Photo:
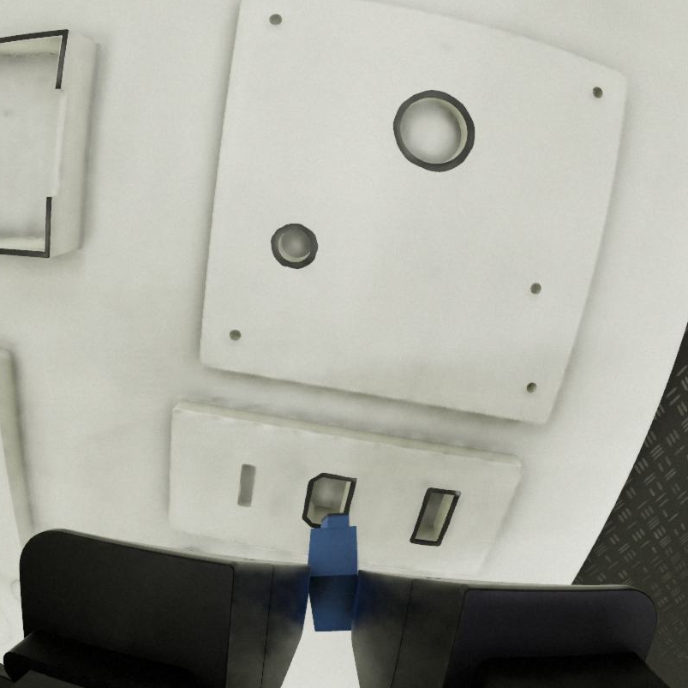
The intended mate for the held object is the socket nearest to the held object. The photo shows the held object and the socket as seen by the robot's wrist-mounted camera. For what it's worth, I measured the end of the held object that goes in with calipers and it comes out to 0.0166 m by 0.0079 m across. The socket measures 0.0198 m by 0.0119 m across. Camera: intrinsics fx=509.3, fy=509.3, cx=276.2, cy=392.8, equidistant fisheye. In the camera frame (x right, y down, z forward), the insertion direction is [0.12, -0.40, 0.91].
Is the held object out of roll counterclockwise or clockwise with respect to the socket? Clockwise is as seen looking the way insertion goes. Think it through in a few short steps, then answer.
Across its leading end, its midline runs from (323,536) to (350,534)
Matched to the socket, that would run from (323,533) to (350,537)
So it's rolled about 16° counterclockwise
Final answer: counterclockwise

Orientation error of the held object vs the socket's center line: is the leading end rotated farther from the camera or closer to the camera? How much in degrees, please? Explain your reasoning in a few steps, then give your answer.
If it were straight, the held object would be seen about 39° from end-on
It's seen about 41° from end-on
Its rear end leans 41 - 39 = 2° farther from the camera, so its leading end points closer to the camera
Final answer: 2° closer

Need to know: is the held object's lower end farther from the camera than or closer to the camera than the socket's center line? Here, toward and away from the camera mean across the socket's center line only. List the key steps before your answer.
Leading end at (337,535), socket at (327,503)
Gap along the axis ≈ 23.7 mm
Pushed straight in, it lands at (338,489)
Its miss has a component of 14.0 px closer to the camera
Scale that way ≈ 2.49 px/mm
Offset = 14.0 / 2.49 = 5.6 mm
Final answer: closer

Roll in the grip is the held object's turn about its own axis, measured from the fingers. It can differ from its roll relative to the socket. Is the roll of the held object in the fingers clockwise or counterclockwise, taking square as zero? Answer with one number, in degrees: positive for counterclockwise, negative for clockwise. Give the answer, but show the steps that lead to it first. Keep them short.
Across its leading end, its midline runs from (323,536) to (350,534)
Square in the fingers, that would run from (323,534) to (350,536)
So it's rolled about 10° counterclockwise
Final answer: 10

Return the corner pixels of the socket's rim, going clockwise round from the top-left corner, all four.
(315,475), (351,481), (339,528), (305,523)
